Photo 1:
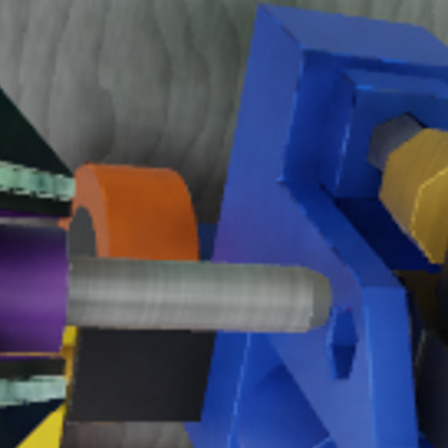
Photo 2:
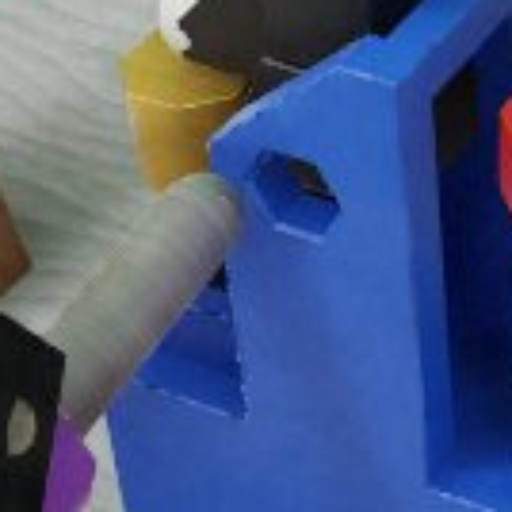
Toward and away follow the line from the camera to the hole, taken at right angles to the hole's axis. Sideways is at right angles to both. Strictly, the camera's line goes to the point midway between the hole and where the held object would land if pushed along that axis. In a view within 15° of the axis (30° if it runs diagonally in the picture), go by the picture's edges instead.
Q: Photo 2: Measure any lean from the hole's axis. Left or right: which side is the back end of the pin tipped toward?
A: Right
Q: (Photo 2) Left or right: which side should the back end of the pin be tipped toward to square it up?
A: Left
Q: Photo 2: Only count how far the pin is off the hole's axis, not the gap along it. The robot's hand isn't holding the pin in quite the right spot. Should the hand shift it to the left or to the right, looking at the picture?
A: It should shift it to the right.
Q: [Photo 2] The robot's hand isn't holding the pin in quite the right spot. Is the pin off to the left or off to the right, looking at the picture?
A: It's off to the left.
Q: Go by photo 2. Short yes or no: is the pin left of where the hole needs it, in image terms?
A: Yes
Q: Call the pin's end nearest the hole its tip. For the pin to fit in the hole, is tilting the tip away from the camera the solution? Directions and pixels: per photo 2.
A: Yes
